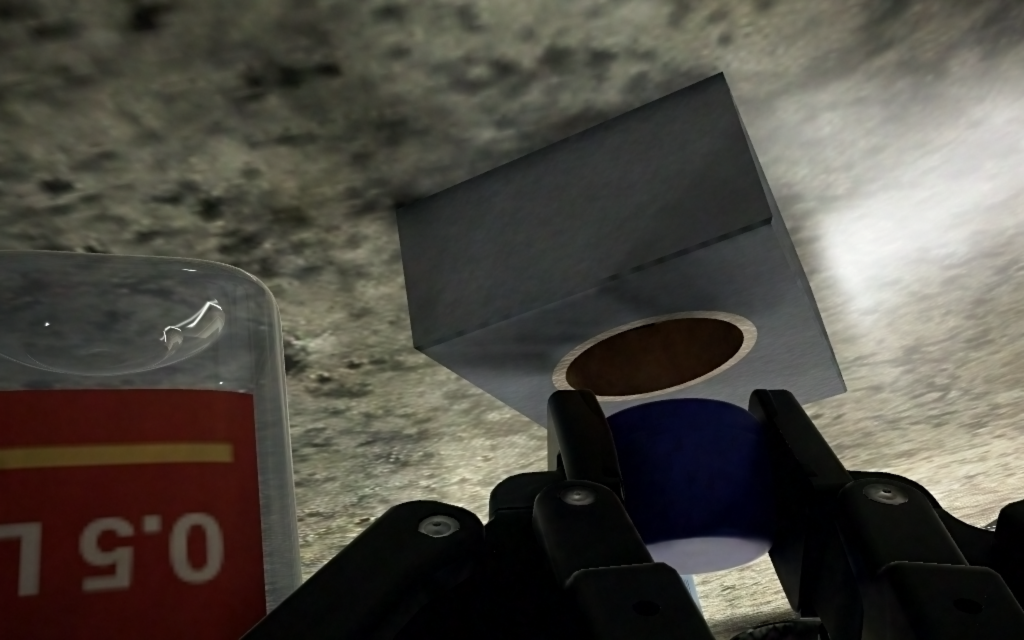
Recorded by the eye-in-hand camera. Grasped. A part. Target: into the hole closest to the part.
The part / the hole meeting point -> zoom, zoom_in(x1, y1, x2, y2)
zoom_in(390, 210, 820, 640)
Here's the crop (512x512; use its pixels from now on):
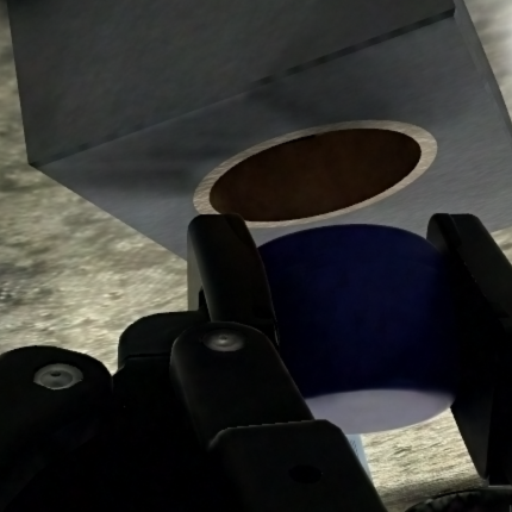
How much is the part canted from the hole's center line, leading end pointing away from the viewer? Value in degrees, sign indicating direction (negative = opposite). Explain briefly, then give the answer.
If it were straight, the part would be seen about 73° from end-on
It's seen about 69° from end-on
Its tail end leans 73 - 69 = 4° toward the viewer, so its leading end points away from the viewer
=> 4
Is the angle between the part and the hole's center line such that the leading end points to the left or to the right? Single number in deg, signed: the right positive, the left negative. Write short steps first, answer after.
Leading end at (335, 260)
20 mm back along its center line: (350, 394)
If it were straight, that would be at (370, 394)
The difference has a component of 18.9 px to the left
At about 7.24 px/mm, that's 18.9 / 7.24 = 2.6 mm
Its tail end leans asin(2.6 / 20) = 7° that way, so its leading end points to the right
=> 7
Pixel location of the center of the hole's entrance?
(314, 178)
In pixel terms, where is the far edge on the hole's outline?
(323, 214)
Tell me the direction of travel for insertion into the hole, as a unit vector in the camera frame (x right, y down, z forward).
[-0.17, -0.88, 0.44]
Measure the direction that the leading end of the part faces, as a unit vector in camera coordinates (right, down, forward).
[-0.02, -0.88, 0.47]
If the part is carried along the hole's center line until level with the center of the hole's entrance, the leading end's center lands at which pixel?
(314, 179)
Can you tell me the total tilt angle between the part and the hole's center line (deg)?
8°
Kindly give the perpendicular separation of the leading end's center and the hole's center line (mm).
0.2 mm
